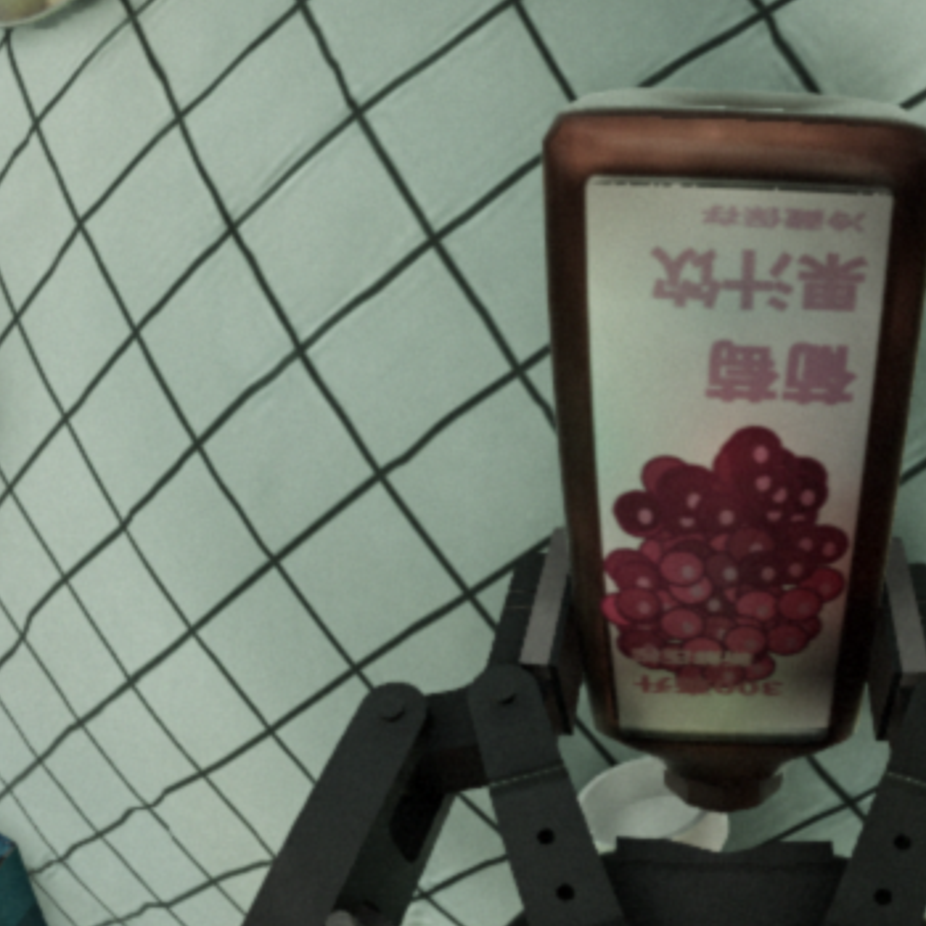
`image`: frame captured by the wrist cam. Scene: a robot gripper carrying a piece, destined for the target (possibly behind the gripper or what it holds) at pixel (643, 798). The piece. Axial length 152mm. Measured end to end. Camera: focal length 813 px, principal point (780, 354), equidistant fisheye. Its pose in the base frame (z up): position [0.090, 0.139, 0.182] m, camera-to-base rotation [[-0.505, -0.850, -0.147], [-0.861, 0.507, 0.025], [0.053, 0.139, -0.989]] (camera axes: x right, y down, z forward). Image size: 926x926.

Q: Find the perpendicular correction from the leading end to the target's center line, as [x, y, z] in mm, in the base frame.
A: [7.4, 20.2, 2.6]
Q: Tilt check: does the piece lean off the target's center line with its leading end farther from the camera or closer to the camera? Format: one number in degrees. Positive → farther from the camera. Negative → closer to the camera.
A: 19
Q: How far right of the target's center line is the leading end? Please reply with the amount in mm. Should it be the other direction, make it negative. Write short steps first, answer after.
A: Leading end at (723, 762), target at (643, 798)
Gap along the axis ≈ 6.3 mm
Pushed straight in, it lands at (728, 781)
Its miss has a component of 86.2 px right
Scale that way ≈ 4.0 px/mm
Offset = 86.2 / 4.0 = 21.6 mm
So: 21.6
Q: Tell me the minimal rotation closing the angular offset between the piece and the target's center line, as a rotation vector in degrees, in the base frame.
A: [6, 15, 12]
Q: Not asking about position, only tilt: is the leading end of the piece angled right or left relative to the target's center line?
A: Left
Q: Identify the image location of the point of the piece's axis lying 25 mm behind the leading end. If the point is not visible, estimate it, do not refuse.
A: (724, 696)
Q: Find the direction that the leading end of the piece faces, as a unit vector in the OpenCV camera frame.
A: [-0.05, 0.91, 0.41]
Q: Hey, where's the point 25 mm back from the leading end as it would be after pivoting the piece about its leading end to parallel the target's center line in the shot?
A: (700, 679)
